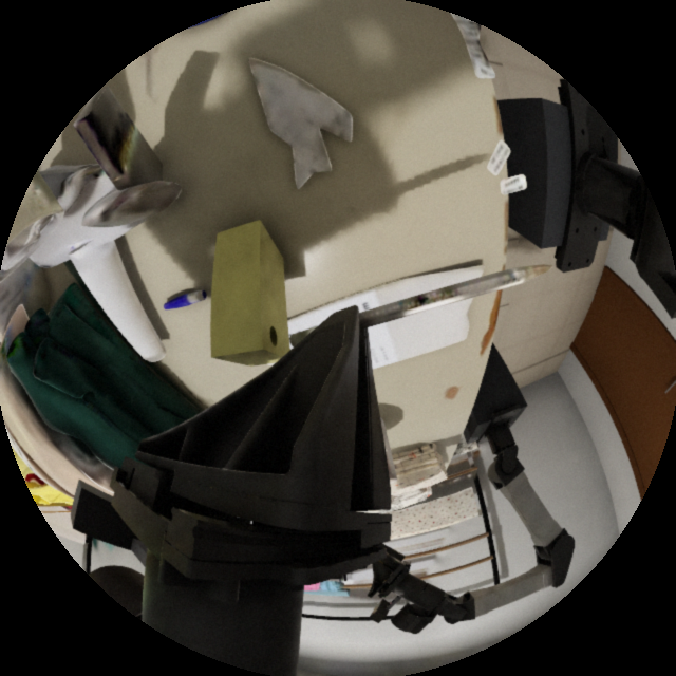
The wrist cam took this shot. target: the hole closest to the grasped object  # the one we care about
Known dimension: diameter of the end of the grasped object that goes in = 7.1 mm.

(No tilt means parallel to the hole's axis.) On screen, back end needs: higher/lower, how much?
Lower, 7°

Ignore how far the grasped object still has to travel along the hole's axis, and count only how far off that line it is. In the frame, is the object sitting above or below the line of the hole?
Below

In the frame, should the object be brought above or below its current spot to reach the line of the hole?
Above

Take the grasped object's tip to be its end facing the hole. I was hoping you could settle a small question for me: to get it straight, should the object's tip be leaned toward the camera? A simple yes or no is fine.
Yes

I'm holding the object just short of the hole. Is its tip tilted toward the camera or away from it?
Away from the camera.

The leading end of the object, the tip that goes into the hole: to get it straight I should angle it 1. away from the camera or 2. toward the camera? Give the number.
2
